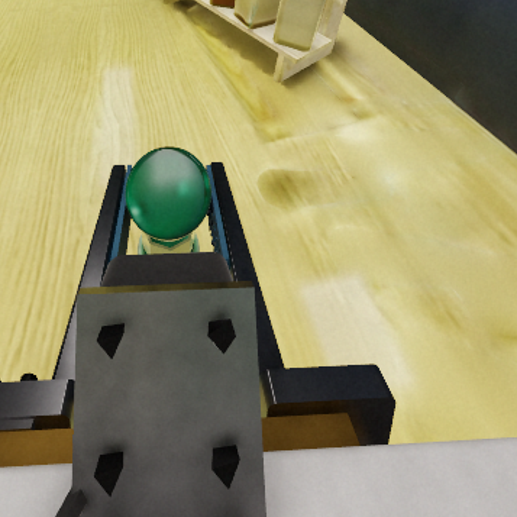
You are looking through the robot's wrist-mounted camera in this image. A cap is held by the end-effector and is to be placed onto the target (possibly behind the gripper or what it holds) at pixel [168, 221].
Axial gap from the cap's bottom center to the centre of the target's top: 35 mm

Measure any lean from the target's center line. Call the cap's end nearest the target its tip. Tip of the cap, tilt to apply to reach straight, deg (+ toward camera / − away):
25°

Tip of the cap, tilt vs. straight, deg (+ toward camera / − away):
-25°
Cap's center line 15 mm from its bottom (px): (168, 192)
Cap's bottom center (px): (168, 197)

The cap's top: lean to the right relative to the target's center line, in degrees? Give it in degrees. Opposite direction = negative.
0

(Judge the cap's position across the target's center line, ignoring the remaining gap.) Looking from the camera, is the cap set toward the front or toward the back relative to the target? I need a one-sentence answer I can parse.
It is set toward the front.

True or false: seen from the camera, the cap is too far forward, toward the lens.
True
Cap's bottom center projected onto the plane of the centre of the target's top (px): (168, 238)
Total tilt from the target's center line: 25°
